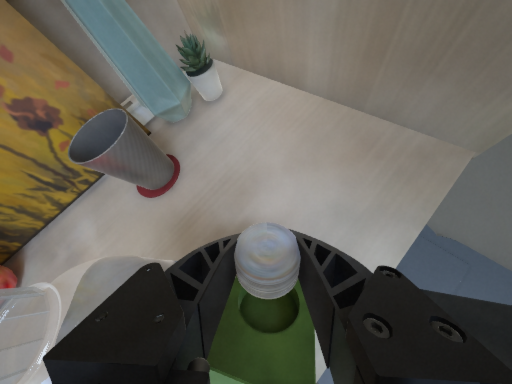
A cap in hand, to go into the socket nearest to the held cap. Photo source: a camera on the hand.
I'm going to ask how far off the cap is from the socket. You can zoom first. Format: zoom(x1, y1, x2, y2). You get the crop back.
zoom(180, 190, 340, 350)
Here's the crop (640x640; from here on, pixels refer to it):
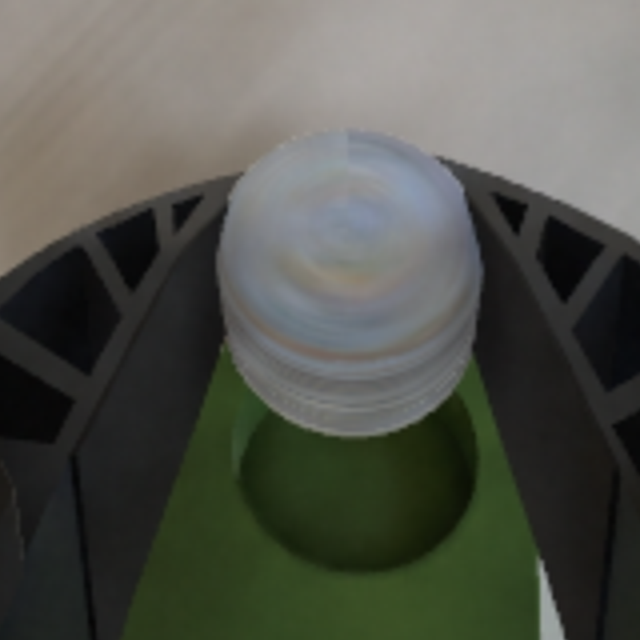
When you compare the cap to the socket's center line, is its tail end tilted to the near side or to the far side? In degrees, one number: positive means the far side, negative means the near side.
-17
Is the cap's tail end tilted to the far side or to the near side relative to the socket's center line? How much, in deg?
Near side, 17°
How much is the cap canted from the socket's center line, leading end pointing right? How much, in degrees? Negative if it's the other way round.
0
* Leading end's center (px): (349, 298)
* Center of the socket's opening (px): (353, 434)
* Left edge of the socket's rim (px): (233, 430)
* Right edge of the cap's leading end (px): (476, 299)
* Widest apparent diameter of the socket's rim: 249 px
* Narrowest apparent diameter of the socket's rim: 235 px
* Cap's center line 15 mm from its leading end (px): (348, 248)
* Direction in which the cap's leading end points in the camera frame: [0.05, 0.77, 0.64]
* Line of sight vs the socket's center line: 36°
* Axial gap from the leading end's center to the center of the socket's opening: 33.3 mm
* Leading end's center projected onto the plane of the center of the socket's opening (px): (351, 437)
